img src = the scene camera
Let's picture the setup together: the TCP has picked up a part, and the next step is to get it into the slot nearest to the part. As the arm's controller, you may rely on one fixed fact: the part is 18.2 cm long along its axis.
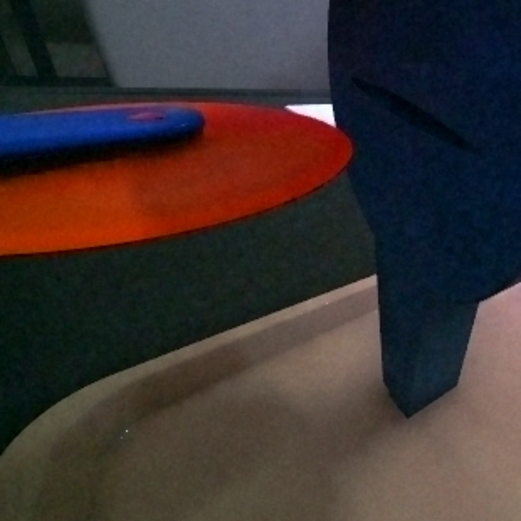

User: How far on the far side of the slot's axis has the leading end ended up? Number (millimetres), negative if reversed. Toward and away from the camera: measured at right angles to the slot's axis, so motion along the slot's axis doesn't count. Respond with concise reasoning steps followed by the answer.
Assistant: Leading end at [342, 133], slot at [402, 108]
Gap along the axis ≈ 6.8 mm
Pushed straight in, it lands at [372, 131]
Its miss has a component of 33.0 px away from the camera
Scale that way ≈ 1.95 px/mm
Offset = 33.0 / 1.95 = 16.9 mm
So: 16.9
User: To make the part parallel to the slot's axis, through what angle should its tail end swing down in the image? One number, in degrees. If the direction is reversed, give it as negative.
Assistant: -3
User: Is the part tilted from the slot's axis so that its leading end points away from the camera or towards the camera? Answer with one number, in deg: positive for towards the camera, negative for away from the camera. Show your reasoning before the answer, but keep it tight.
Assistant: If it were straight, the part would be seen about 71° from end-on
It's seen about 73° from end-on
Its tail end leans 73 - 71 = 2° away from the camera, so its leading end points towards the camera
So: 2
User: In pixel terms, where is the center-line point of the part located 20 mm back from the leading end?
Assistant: [233, 145]
